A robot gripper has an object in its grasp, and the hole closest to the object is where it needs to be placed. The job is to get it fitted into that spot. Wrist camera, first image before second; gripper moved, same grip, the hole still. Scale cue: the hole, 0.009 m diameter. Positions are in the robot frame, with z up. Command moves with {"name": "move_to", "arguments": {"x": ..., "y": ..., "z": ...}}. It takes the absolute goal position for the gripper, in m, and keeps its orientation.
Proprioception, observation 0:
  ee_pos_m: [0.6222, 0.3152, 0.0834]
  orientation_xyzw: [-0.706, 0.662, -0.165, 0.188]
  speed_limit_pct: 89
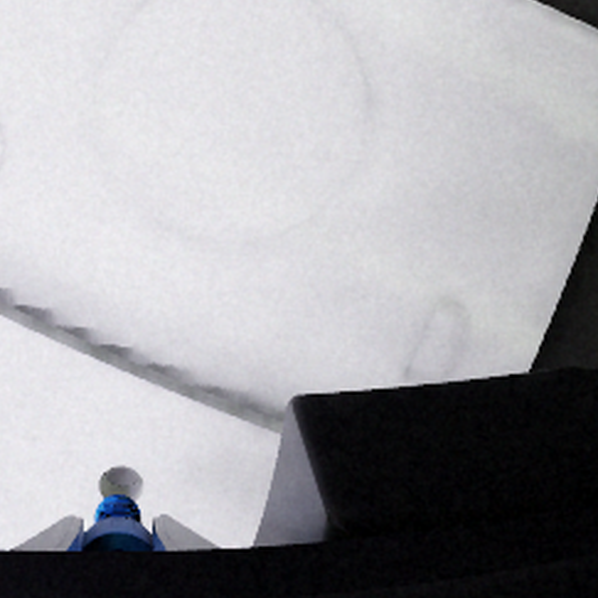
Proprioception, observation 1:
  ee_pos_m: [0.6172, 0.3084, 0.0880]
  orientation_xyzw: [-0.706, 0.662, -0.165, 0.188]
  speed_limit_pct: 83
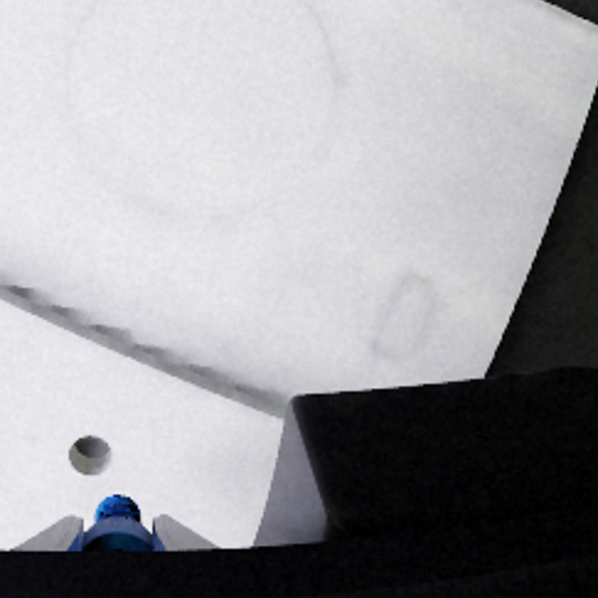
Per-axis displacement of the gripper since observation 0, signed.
[-0.0050, -0.0068, 0.0046]
